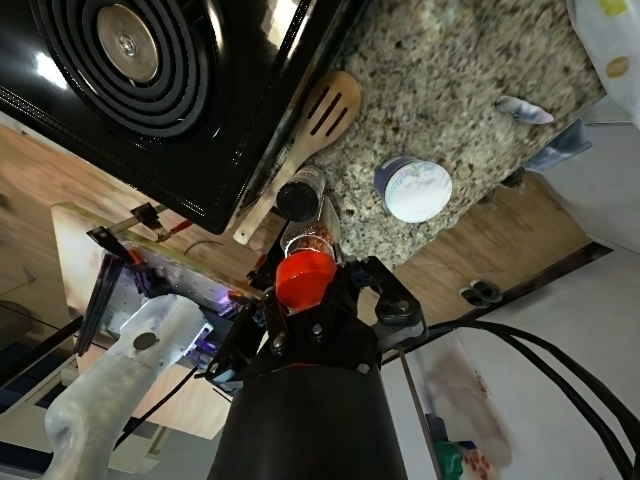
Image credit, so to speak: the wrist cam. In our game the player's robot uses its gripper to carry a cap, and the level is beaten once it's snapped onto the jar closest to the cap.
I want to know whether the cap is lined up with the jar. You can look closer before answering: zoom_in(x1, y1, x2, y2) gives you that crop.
zoom_in(270, 210, 370, 310)
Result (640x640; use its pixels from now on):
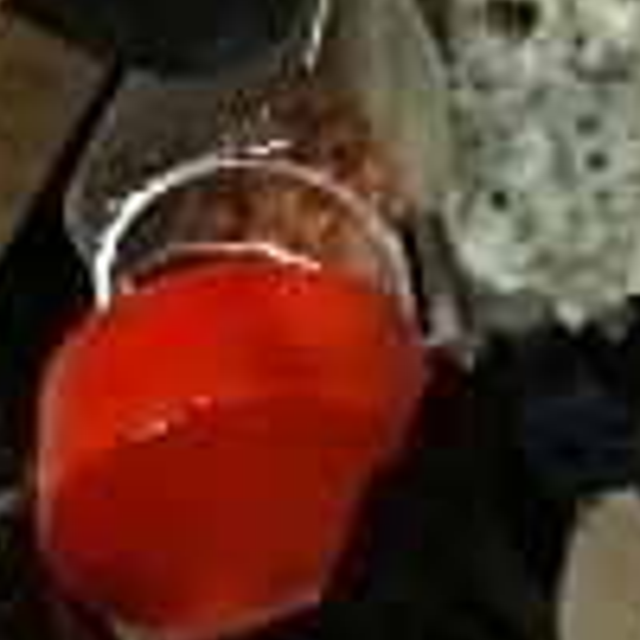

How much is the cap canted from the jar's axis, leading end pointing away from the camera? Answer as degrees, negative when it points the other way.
-9.3

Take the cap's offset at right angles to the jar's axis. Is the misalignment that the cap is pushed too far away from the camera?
No

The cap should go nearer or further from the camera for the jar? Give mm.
Further, 5 mm.

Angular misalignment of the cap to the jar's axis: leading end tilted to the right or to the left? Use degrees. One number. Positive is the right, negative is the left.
-14.6

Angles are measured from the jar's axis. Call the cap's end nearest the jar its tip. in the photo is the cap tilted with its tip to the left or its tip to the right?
left
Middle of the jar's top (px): (235, 376)
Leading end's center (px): (240, 400)
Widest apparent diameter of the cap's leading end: 389 px
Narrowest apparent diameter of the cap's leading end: 253 px
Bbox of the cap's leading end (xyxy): [43, 259, 430, 516]
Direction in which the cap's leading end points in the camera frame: [-0.14, -0.65, 0.75]
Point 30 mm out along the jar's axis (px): (204, 515)
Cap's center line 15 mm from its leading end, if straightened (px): (225, 471)
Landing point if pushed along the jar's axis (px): (250, 352)
